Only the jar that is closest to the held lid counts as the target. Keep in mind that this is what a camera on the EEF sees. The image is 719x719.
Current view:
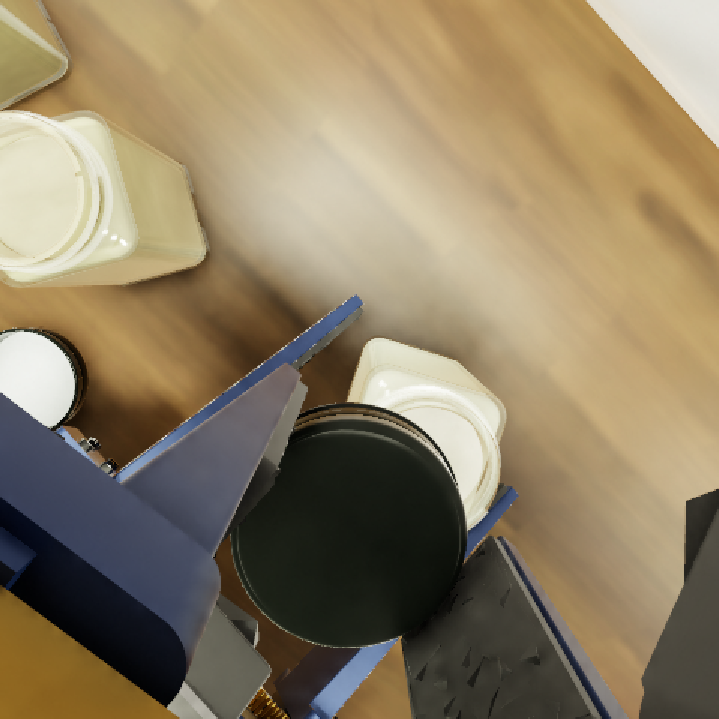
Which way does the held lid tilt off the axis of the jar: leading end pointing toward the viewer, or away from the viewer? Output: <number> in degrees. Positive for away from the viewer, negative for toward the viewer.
0
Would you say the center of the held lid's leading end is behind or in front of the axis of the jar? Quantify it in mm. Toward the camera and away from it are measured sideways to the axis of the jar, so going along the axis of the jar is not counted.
in front, 6.4 mm
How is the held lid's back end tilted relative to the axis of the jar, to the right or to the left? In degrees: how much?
right, 1 degree
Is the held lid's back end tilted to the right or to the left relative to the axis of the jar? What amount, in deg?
right, 1 degree
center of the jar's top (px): [427, 471]
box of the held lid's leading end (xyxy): [236, 401, 460, 617]
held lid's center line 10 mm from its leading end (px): [349, 532]
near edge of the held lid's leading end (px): [331, 402]
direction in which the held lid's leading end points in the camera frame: [-0.01, -0.11, 0.99]
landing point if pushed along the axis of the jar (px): [351, 456]
